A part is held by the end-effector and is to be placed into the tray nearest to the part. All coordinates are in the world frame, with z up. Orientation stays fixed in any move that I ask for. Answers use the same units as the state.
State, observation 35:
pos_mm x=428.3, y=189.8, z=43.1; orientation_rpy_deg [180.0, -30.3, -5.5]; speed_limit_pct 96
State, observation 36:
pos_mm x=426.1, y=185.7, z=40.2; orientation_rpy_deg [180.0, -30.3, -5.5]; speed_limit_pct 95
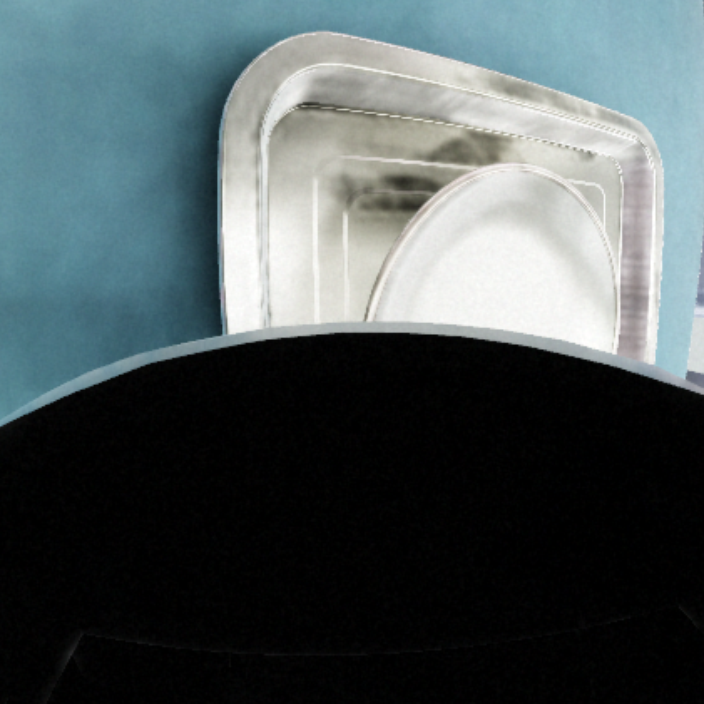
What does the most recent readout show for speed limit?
95%
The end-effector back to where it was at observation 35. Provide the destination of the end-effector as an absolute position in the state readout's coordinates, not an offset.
x=428.3, y=189.8, z=43.1
